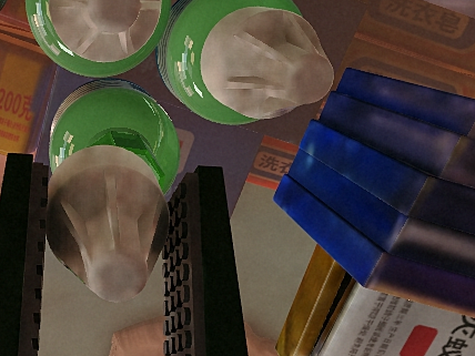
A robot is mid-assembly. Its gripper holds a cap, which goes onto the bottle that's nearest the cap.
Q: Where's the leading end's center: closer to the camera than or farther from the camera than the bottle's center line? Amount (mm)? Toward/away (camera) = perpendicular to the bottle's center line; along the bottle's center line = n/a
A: closer, 2.3 mm
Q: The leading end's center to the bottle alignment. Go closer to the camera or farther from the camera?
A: farther
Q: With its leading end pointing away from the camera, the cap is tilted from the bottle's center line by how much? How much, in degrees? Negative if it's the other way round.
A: 2
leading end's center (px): [102, 200]
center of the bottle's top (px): [124, 185]
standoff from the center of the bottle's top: 12.8 mm
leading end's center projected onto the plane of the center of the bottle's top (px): [99, 183]
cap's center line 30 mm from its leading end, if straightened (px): [114, 259]
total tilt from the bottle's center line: 2°
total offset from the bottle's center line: 6.6 mm
